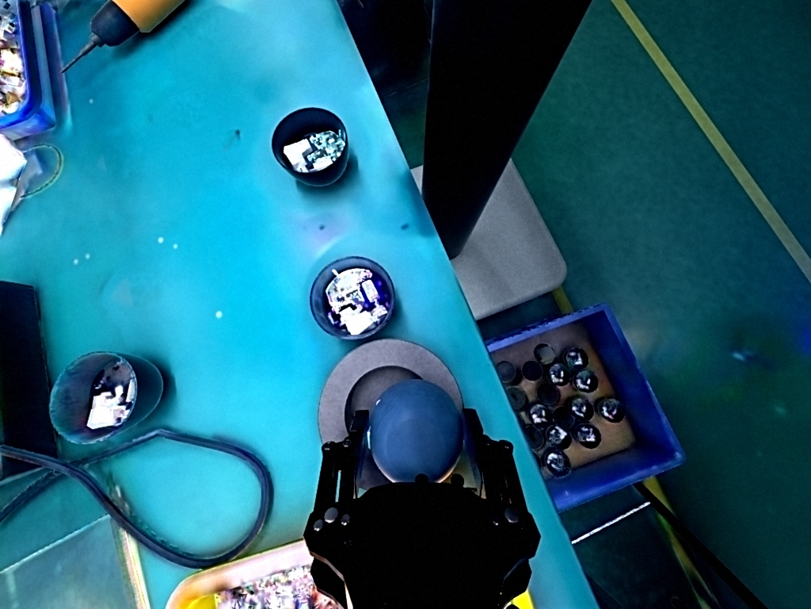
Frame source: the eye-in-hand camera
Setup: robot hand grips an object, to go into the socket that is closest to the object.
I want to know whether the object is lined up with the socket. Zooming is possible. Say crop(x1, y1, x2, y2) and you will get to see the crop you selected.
crop(300, 290, 580, 570)
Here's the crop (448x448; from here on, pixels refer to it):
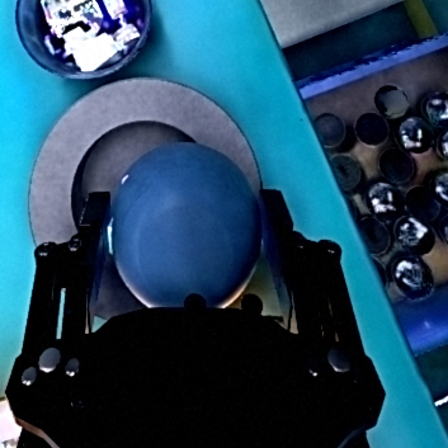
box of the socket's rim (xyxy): [71, 120, 218, 277]
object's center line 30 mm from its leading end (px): (187,250)
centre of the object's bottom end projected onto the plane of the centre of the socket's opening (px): (184,215)
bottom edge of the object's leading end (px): (184,297)
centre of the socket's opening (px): (144,196)
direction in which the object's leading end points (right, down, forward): [0.01, 0.10, 0.99]
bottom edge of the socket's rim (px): (144,277)
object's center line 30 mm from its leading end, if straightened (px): (185,243)
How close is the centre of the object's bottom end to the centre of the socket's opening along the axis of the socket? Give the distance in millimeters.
Hard to tell from nearly end-on: roughly 0 to 12 mm. A side view would help.
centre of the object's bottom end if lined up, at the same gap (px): (143,199)
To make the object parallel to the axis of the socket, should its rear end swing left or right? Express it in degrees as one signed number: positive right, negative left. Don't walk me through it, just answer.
-1.0
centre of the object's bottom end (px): (184,218)
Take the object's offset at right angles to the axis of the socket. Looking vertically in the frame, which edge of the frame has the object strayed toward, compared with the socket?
The bottom edge
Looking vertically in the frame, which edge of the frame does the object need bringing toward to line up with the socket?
The top edge
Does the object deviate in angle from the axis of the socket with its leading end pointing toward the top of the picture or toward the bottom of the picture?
up
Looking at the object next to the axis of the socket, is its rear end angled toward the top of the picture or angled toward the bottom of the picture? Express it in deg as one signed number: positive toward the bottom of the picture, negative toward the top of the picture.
4.2
